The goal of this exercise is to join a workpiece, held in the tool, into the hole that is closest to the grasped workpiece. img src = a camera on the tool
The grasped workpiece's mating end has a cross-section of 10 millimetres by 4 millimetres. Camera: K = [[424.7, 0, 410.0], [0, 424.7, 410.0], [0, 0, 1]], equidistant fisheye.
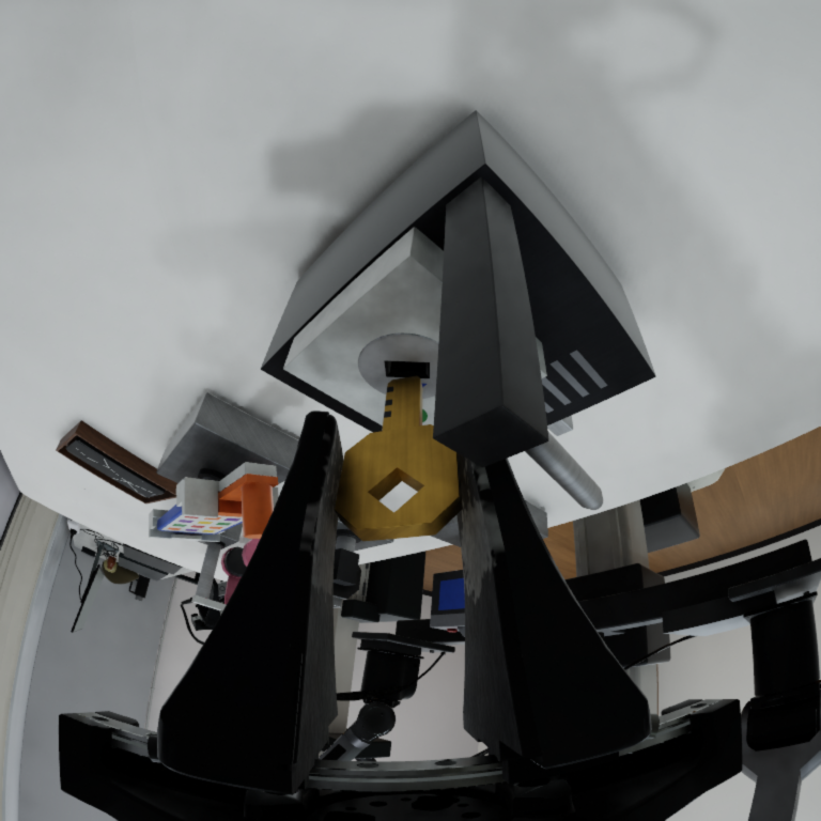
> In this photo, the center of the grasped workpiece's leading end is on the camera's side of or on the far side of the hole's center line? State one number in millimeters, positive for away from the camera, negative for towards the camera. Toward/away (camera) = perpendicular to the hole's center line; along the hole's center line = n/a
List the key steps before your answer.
Leading end at [405, 380], hole at [407, 369]
Gap along the axis ≈ 1.8 mm
Pushed straight in, it lands at [406, 375]
Its miss has a component of 6.0 px away from the camera
Scale that way ≈ 2.15 px/mm
Offset = 6.0 / 2.15 = 2.8 mm
So: 2.8

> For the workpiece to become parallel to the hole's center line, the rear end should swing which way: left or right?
Left

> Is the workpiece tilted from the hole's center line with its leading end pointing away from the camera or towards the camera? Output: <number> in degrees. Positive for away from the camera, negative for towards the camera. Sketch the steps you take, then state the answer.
If it were straight, the workpiece would be seen about 51° from end-on
It's seen about 36° from end-on
Its rear end leans 51 - 36 = 15° towards the camera, so its leading end points away from the camera
So: 15

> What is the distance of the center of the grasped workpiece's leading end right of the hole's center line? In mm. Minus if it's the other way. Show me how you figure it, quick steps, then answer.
Leading end at [405, 380], hole at [407, 369]
Gap along the axis ≈ 1.8 mm
Pushed straight in, it lands at [406, 375]
Its miss has a component of 0.7 px left
Scale that way ≈ 3.32 px/mm
Offset = 0.7 / 3.32 = 0.2 mm
So: -0.2

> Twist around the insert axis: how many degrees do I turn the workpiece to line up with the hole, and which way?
11°, clockwise

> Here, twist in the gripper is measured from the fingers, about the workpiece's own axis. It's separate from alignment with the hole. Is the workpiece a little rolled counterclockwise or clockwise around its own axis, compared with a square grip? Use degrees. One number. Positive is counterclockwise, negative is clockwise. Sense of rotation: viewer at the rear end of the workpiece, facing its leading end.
15

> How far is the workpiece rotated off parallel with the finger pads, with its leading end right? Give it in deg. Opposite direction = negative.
4

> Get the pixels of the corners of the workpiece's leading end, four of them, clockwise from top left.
[389, 378], [419, 373], [421, 381], [392, 386]
